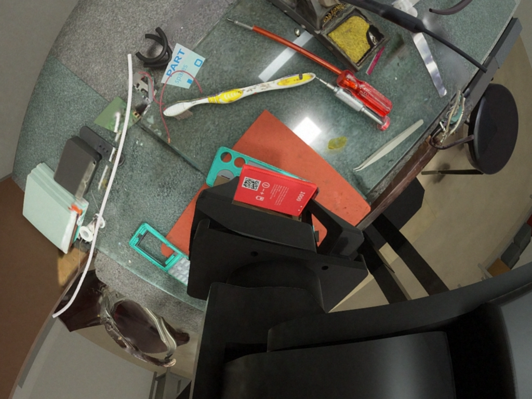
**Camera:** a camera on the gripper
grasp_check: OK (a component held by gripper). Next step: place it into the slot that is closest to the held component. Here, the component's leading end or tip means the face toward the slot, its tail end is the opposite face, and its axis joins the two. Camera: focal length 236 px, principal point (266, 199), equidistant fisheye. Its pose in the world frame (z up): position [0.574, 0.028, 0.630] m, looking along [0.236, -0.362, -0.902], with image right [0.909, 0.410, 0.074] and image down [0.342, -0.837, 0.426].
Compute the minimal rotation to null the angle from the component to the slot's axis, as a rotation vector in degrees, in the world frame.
[-7, 2, -6]
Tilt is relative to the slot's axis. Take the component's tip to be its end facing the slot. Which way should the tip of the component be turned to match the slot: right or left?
Left
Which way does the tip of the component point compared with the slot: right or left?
Right
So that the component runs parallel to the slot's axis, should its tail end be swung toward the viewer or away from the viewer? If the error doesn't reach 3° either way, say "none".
Away
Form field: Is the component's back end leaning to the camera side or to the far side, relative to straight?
The back end leans 9° to the camera side.
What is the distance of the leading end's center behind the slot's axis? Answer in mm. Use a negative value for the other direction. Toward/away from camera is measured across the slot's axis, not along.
-7.3
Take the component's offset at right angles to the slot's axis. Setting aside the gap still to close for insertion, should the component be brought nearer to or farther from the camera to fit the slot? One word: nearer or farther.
farther
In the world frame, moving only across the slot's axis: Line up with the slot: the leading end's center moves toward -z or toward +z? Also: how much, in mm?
-z, 8.9 mm
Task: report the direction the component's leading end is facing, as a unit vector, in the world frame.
[0.11, -0.92, -0.37]
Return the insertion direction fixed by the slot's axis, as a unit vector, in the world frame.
[0.00, -0.97, -0.25]
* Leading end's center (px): (267, 207)
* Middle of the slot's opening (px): (261, 203)
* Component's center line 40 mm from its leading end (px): (281, 178)
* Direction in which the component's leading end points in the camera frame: [-0.30, 0.65, 0.70]
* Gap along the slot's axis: 4.4 mm
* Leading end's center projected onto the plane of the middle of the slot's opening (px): (265, 210)
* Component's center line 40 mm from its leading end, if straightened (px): (286, 176)
